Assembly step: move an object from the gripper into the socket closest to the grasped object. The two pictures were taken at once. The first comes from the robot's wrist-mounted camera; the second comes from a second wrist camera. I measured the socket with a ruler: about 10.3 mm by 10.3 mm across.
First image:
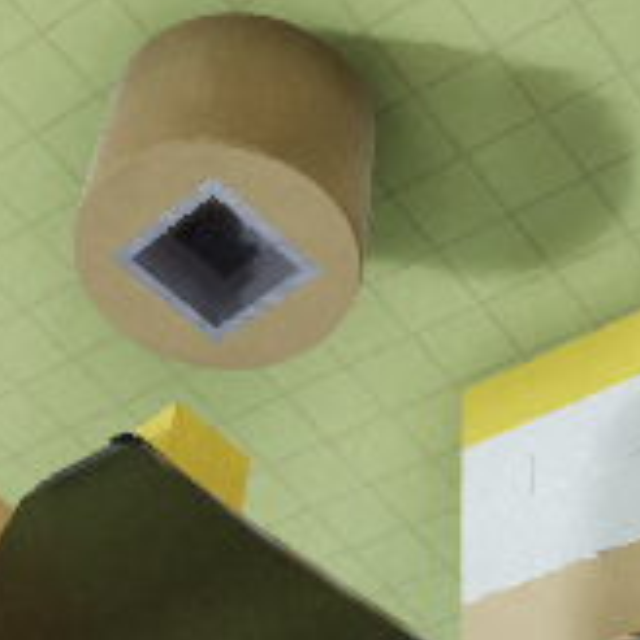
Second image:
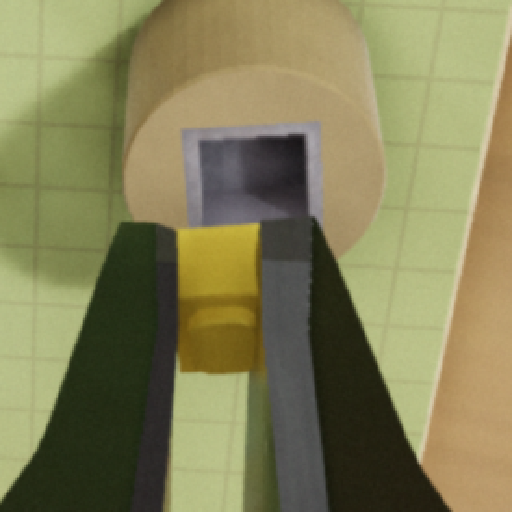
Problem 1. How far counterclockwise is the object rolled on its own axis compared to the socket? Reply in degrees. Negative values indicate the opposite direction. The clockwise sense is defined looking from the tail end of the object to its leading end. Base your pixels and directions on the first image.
1
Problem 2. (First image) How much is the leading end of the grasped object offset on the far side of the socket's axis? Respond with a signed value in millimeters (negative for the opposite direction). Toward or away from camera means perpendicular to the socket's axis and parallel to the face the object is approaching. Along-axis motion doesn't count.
4.7
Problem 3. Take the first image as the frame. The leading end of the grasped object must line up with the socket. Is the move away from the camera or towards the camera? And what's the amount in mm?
Towards, 4.7 mm
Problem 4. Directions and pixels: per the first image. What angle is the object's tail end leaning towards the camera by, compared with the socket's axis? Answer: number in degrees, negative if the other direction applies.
0
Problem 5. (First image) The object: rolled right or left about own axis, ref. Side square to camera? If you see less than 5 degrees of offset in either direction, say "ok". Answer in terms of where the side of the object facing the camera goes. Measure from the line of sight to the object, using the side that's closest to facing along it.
Right
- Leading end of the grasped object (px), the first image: [179, 451]
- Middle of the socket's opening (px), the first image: [214, 264]
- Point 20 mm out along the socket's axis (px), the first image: [181, 432]
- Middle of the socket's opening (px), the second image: [253, 183]
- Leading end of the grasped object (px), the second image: [222, 264]
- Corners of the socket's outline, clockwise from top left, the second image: [195, 140], [307, 133], [309, 224], [202, 230]
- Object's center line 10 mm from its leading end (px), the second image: [223, 337]
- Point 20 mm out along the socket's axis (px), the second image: [259, 315]
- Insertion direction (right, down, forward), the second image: [0.05, -0.59, 0.81]
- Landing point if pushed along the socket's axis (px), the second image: [220, 151]
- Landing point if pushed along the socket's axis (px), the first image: [208, 305]
